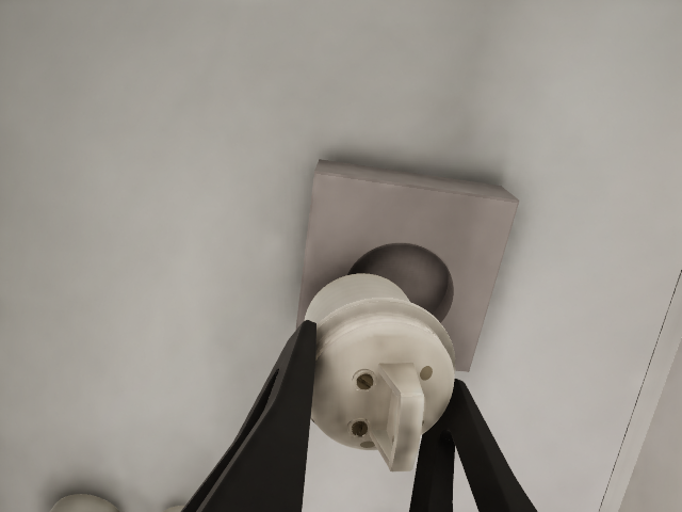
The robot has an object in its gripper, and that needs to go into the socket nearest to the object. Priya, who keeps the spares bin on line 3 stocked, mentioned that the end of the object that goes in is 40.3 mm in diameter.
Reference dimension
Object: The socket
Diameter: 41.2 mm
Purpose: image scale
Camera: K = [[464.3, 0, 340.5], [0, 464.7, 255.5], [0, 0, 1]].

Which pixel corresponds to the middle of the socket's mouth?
(398, 294)

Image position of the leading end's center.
(358, 323)

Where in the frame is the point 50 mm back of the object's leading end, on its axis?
(389, 413)

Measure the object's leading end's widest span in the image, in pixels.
110 px

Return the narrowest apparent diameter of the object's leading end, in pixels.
96 px

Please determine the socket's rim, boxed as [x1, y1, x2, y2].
[343, 243, 453, 341]

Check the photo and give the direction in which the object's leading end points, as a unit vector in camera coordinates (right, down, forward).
[-0.13, -0.34, 0.93]

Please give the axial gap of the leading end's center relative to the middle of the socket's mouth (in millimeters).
8.0 mm

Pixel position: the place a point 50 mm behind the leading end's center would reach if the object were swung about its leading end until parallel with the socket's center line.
(360, 419)

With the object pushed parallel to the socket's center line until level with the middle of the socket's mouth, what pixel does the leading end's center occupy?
(358, 312)

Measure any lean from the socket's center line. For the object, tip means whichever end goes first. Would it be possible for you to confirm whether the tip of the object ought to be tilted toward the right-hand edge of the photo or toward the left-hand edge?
It ought to be tilted toward the right-hand edge.

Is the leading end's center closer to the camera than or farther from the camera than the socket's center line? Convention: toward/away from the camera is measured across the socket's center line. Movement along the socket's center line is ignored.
farther

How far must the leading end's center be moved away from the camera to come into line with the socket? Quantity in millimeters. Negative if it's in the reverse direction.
-6.2

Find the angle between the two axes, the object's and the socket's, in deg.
9 degrees
